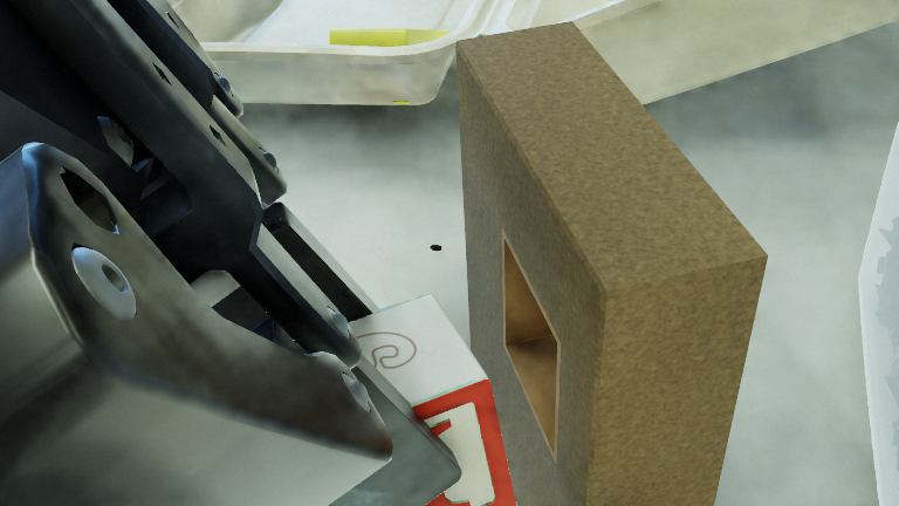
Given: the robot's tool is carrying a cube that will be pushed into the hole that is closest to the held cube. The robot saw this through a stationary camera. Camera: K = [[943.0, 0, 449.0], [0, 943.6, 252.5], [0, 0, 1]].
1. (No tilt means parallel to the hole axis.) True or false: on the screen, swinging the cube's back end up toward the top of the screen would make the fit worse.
False
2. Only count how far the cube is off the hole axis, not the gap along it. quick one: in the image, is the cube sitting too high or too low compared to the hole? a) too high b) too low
b
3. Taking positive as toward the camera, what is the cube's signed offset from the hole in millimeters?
+15 mm
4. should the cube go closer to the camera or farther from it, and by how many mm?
farther from the camera, 15 mm
